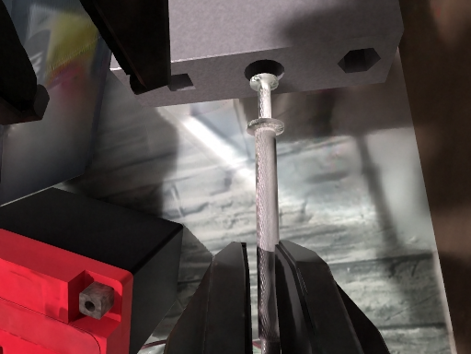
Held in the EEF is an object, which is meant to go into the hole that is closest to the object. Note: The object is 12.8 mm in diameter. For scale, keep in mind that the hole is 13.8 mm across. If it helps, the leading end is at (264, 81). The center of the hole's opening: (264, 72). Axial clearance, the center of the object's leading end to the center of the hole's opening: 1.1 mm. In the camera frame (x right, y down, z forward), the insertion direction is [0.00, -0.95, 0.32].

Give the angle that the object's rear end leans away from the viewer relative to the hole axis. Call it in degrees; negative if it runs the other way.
4
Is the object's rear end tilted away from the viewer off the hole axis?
Yes
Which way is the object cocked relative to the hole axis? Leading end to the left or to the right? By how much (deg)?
0°
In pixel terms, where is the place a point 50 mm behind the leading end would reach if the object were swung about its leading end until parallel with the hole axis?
(268, 220)
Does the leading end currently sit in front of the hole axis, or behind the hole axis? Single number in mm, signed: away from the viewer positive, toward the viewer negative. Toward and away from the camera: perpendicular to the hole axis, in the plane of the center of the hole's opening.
3.3
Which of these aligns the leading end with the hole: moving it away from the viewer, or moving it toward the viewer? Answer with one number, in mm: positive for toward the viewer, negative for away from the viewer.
3.3
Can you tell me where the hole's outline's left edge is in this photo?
(244, 73)
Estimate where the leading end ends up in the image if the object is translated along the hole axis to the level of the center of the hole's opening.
(264, 78)
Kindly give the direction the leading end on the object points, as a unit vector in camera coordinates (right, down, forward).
[0.00, -0.96, 0.26]
